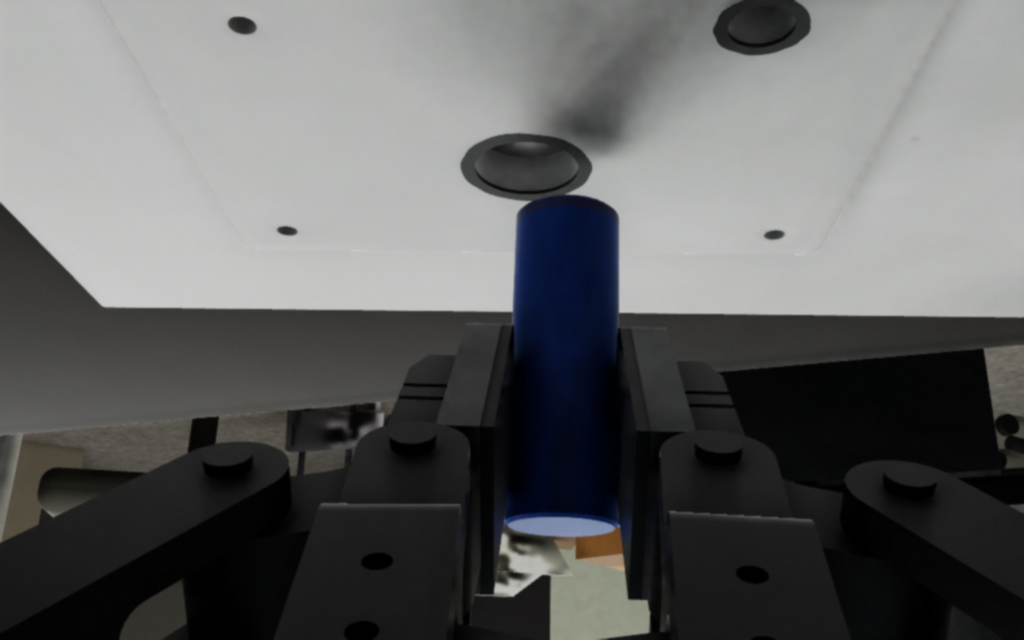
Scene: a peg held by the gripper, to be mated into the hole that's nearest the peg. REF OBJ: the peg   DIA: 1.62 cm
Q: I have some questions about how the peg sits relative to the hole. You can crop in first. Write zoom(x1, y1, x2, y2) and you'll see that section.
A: zoom(290, 80, 840, 630)
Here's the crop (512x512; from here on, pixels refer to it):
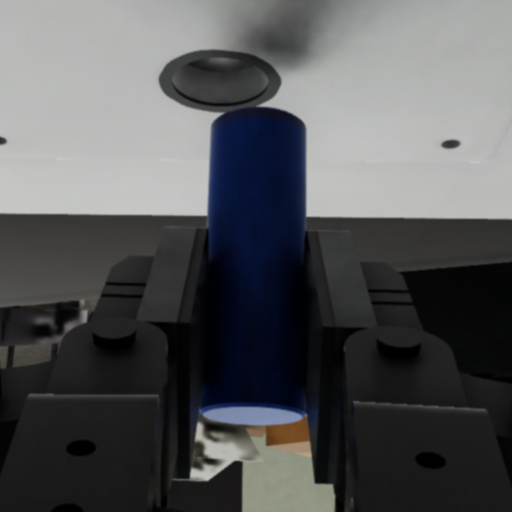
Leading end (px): (258, 127)
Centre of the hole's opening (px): (220, 83)
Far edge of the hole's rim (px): (220, 106)
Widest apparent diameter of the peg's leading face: 95 px
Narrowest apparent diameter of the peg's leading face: 43 px
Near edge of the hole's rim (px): (219, 57)
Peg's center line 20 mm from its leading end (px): (256, 238)
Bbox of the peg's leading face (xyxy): [210, 105, 306, 147]
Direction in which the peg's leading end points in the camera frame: [0.04, -0.93, 0.36]
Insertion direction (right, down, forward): [0.03, -0.93, 0.38]
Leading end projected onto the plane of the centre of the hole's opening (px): (258, 71)
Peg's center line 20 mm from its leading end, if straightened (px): (257, 237)
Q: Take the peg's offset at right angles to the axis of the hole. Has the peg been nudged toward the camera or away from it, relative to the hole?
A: Toward it
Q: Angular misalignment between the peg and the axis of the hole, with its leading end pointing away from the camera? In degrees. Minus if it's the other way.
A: -1
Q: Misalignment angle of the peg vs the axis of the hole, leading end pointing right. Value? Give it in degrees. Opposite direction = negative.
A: 1
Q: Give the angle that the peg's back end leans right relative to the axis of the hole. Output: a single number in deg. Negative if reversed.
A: -1
